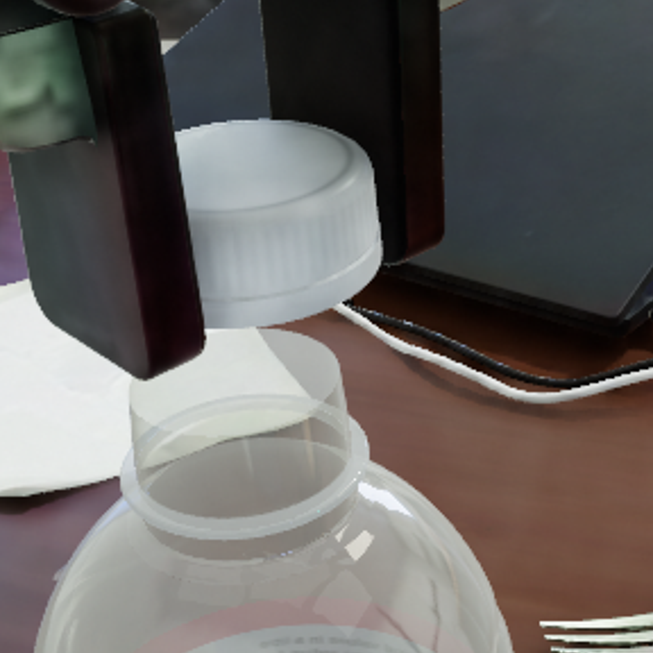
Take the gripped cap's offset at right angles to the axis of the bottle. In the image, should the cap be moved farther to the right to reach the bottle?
No
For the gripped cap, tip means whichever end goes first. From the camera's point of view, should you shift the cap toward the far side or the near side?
The far side
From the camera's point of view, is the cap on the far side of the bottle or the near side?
The near side
